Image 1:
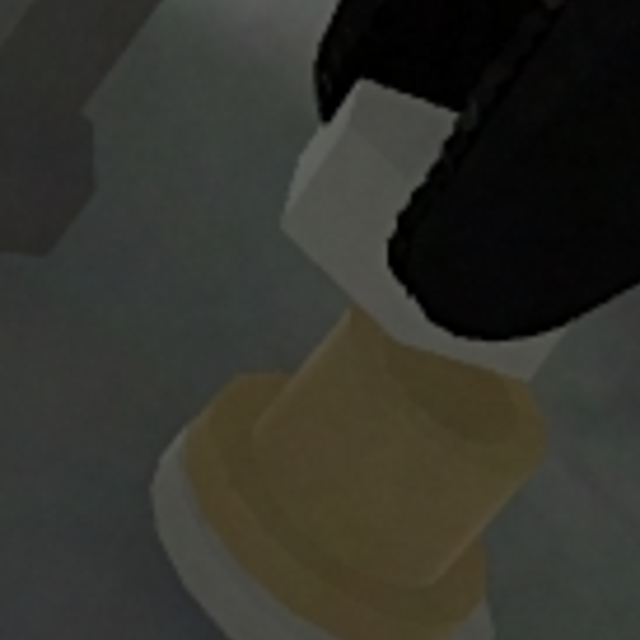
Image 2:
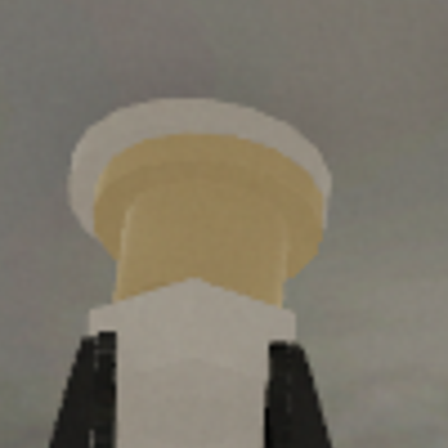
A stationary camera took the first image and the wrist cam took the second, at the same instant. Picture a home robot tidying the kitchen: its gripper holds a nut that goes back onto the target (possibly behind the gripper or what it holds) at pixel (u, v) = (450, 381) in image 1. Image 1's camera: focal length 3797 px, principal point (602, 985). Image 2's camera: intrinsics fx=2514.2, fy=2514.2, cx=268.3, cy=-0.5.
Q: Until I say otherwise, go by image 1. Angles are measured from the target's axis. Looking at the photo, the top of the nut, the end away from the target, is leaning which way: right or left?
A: left

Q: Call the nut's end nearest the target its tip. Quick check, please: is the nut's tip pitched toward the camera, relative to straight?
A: Yes

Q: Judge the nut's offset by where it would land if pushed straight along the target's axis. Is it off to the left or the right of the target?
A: left

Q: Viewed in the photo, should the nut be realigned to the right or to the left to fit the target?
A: Right

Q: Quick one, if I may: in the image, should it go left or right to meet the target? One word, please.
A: right

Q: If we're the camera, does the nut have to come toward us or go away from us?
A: away from us

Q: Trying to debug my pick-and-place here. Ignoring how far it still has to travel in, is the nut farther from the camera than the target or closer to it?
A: Closer
